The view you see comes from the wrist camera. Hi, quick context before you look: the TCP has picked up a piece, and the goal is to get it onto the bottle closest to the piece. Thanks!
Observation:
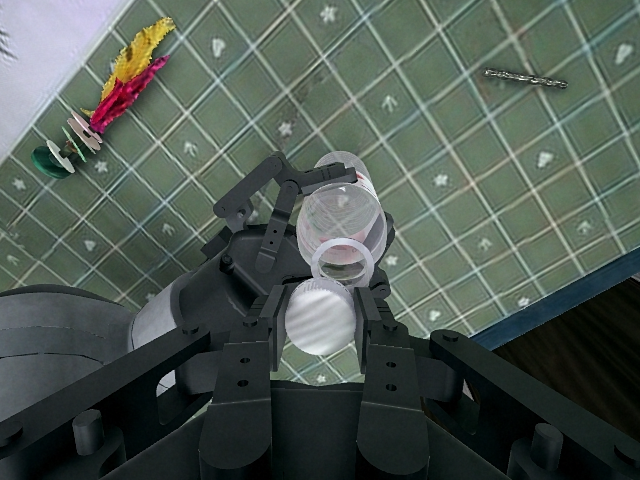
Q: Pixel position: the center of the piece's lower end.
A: (321, 308)
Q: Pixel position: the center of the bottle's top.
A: (342, 267)
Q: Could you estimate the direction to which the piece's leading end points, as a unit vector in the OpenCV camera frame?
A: [0.03, -0.20, 0.98]
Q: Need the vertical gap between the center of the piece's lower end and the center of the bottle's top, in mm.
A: 22.6 mm
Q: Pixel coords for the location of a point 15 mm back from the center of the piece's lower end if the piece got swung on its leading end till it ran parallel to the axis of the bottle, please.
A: (319, 328)
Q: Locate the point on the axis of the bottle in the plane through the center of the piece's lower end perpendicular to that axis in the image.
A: (343, 290)
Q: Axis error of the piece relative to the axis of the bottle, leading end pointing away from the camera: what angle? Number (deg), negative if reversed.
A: 12
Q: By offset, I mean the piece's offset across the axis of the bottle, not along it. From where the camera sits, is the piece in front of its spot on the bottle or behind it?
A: behind
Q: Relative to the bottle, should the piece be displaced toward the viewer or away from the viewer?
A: Toward the viewer
